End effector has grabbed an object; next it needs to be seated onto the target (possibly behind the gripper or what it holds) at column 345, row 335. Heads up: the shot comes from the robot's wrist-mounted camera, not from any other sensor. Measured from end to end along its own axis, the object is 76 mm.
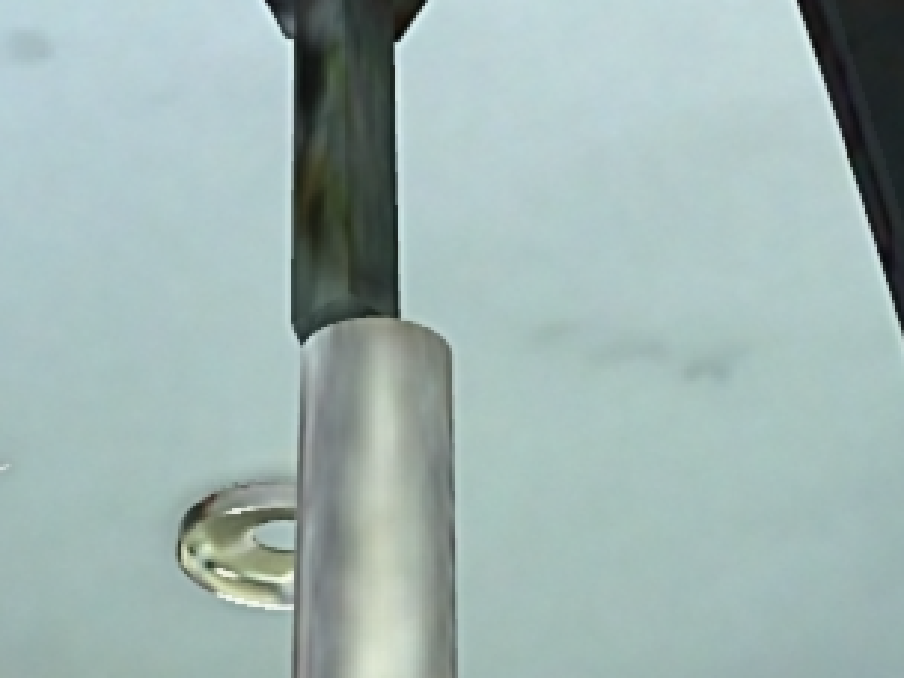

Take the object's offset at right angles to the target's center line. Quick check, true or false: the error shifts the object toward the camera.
False
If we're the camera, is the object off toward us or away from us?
away from us
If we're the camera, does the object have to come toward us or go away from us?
toward us
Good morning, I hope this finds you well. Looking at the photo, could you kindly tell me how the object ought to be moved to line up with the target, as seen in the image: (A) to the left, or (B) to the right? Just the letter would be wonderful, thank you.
A
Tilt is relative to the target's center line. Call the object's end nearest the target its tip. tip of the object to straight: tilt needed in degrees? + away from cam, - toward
+6°
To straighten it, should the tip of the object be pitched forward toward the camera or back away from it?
The tip should be pitched back away from the camera.
